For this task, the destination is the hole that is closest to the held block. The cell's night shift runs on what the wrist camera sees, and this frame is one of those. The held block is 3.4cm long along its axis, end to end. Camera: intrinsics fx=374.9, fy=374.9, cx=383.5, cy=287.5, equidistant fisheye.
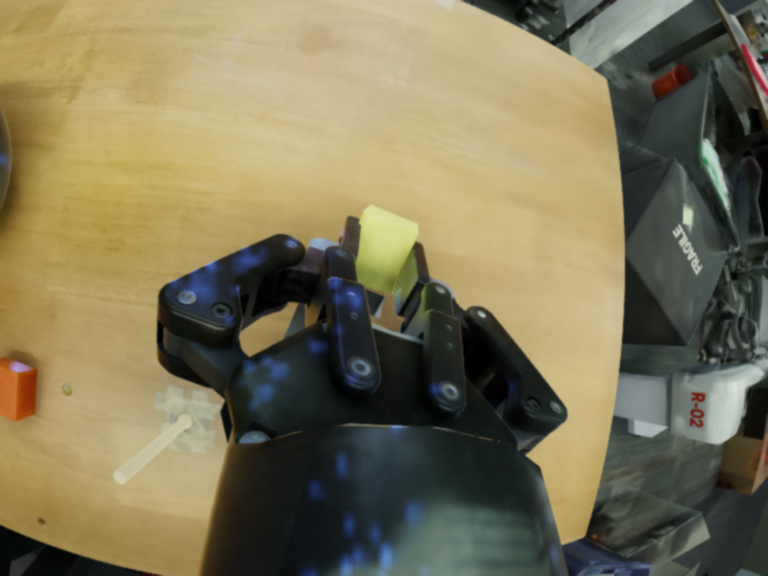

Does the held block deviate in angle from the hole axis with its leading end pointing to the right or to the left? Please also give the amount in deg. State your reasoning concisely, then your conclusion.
Leading end at [367, 277]
30 mm back along its center line: [390, 224]
If it were straight, that would be at [393, 226]
The difference has a component of 4.1 px to the left
At about 2.03 px/mm, that's 4.1 / 2.03 = 2.0 mm
Its tail end leans asin(2.0 / 30) = 4° that way, so its leading end points to the right
=> 4 deg right
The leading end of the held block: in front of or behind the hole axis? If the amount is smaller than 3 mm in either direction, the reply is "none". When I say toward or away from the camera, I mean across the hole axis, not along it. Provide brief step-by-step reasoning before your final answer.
Leading end at [367, 277], hole at [356, 296]
Gap along the axis ≈ 11.0 mm
Pushed straight in, it lands at [358, 295]
Its miss has a component of 1.1 px away from the viewer
Scale that way ≈ 0.72 px/mm
Offset = 1.1 / 0.72 = 1.5 mm
=> none
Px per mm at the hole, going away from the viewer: 0.7
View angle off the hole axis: 68 deg
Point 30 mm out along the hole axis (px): [382, 245]
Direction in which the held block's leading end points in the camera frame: [-0.39, 0.87, 0.32]
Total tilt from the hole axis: 4 deg
